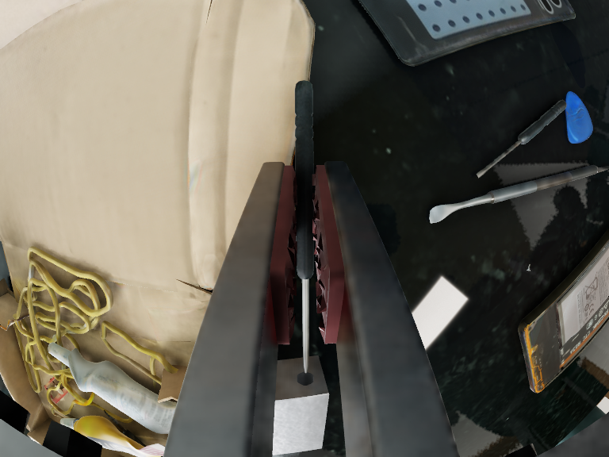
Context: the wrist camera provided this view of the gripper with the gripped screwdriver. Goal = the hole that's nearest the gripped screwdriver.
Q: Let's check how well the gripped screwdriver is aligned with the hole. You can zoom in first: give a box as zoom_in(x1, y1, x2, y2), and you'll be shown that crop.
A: zoom_in(240, 290, 370, 420)
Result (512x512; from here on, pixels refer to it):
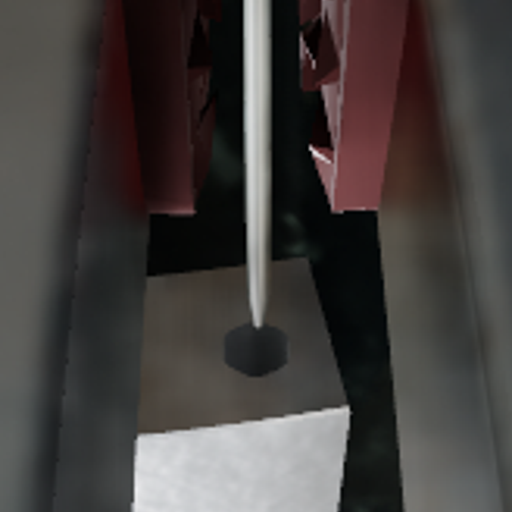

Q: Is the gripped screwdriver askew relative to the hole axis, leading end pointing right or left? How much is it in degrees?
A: 1 degree right

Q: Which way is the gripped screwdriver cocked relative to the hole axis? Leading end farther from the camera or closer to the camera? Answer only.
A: Closer

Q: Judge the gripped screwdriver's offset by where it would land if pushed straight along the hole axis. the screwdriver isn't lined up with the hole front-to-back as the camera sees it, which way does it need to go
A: forward, toward the camera
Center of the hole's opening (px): (256, 348)
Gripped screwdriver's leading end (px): (259, 324)
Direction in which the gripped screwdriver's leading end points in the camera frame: [0.01, 0.99, 0.16]
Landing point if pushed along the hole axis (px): (259, 331)
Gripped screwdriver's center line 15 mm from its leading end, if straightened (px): (259, 203)
